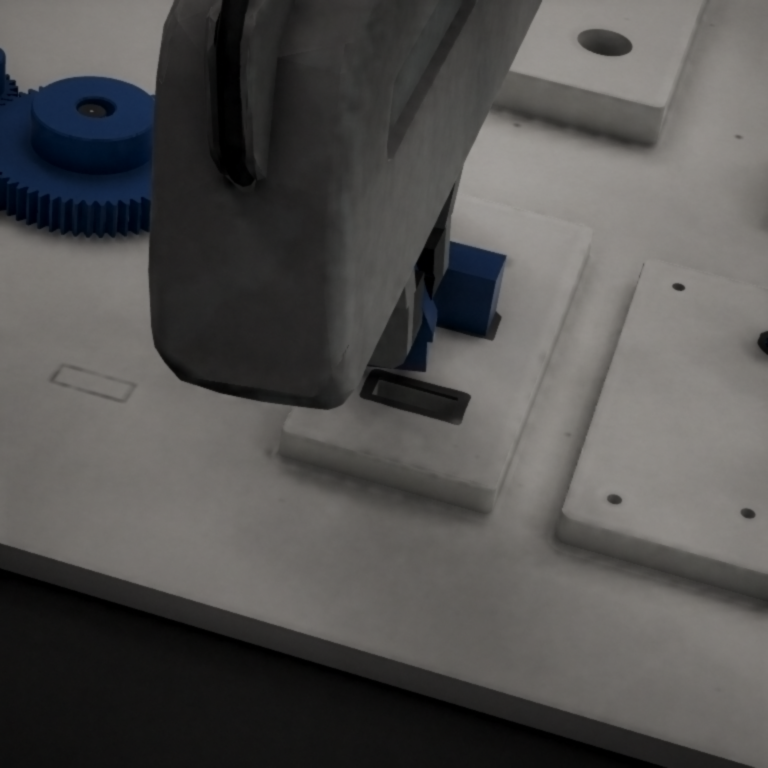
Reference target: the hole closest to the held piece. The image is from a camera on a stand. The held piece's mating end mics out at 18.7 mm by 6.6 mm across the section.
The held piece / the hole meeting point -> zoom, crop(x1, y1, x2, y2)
crop(280, 290, 500, 510)
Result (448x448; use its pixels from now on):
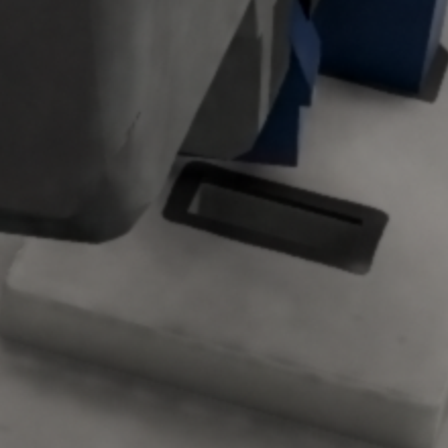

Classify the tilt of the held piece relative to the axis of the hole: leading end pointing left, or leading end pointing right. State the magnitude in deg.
Right, 6°

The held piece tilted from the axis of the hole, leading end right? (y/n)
Yes

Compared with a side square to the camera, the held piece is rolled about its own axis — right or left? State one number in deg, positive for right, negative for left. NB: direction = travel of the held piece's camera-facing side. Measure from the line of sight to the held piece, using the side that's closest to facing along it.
-6

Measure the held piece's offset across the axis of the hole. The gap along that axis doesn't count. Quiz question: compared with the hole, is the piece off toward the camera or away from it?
Away from it

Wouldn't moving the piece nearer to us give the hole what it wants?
Yes

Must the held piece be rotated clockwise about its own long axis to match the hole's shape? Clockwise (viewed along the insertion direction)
Yes

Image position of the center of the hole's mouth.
[275, 215]

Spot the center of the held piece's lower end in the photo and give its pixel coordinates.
[219, 142]

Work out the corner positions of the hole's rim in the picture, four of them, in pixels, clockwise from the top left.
[202, 175], [365, 219], [348, 257], [184, 211]

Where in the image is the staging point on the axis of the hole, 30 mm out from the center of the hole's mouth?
[311, 2]

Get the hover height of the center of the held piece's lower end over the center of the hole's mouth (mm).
4 mm

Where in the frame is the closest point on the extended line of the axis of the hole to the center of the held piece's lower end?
[279, 187]

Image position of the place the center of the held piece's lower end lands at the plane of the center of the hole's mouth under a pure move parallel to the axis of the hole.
[214, 170]
